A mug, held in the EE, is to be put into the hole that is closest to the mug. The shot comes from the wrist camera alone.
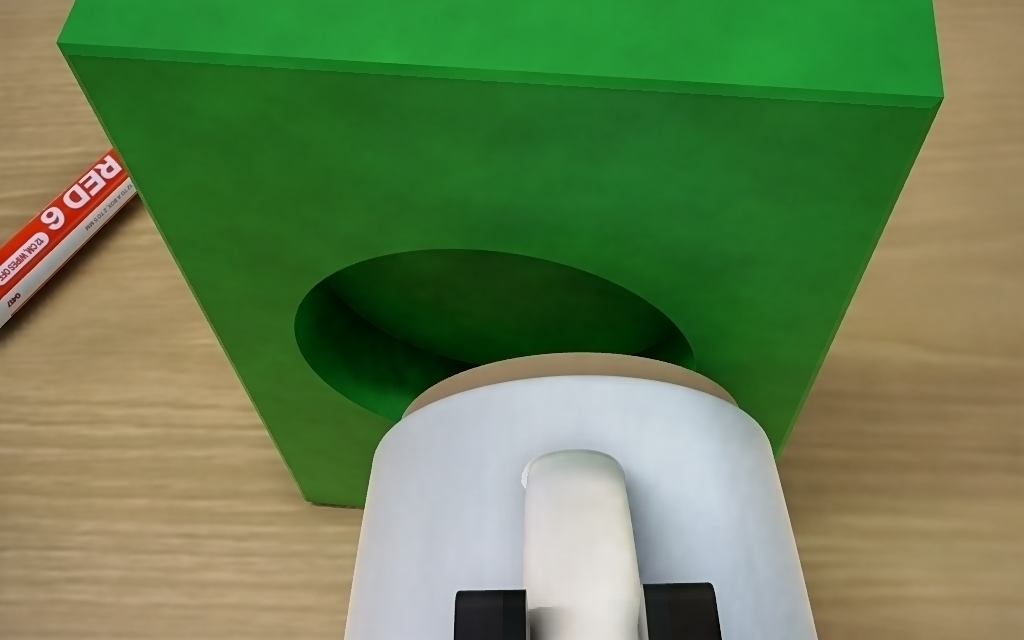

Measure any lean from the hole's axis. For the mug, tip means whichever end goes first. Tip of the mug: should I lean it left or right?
Right.
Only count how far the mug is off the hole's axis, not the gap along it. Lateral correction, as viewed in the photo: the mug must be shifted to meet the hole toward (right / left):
Left
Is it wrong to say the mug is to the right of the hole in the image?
No
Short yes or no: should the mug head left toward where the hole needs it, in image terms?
Yes
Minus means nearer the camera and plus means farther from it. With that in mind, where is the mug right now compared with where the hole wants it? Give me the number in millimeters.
+5 mm
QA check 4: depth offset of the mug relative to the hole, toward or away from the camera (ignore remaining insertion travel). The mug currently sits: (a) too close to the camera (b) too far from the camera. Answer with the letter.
b
